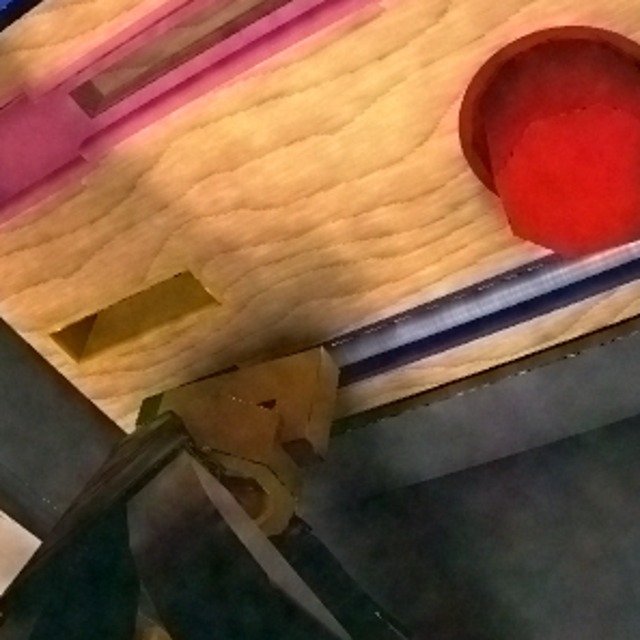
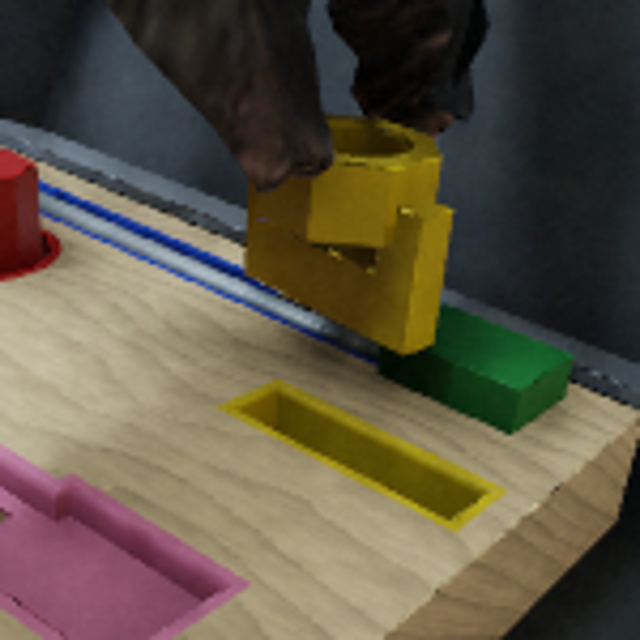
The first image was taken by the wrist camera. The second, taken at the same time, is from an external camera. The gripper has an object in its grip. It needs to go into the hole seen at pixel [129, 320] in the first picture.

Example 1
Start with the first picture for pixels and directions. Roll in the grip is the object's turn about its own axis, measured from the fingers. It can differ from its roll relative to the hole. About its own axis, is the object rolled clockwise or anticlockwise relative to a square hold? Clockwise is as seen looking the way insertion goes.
Clockwise
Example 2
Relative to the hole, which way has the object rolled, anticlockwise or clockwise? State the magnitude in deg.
5 degrees clockwise
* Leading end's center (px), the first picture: (249, 380)
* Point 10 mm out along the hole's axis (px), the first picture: (116, 356)
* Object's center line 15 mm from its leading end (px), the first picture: (234, 440)
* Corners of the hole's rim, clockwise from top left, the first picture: (49, 334), (188, 271), (219, 304), (79, 363)
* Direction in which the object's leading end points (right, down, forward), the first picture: [0.17, -0.64, 0.75]
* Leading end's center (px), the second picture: (334, 308)
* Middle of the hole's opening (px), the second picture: (357, 447)
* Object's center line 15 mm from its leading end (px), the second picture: (343, 220)
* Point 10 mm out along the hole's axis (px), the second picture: (365, 386)
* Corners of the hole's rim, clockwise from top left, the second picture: (234, 407), (278, 387), (489, 490), (450, 519)
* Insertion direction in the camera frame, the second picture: [-0.15, 0.89, 0.43]
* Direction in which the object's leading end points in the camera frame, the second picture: [-0.14, 0.88, 0.44]
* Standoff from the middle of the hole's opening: 9.9 mm
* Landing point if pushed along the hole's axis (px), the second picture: (328, 362)
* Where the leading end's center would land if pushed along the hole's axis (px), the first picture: (257, 344)
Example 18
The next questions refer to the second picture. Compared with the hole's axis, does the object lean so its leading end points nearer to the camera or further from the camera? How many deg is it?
1 degree further
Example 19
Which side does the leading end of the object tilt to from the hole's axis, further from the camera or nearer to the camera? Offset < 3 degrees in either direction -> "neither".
neither
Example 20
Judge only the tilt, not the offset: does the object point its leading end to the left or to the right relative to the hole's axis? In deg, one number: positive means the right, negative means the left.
0
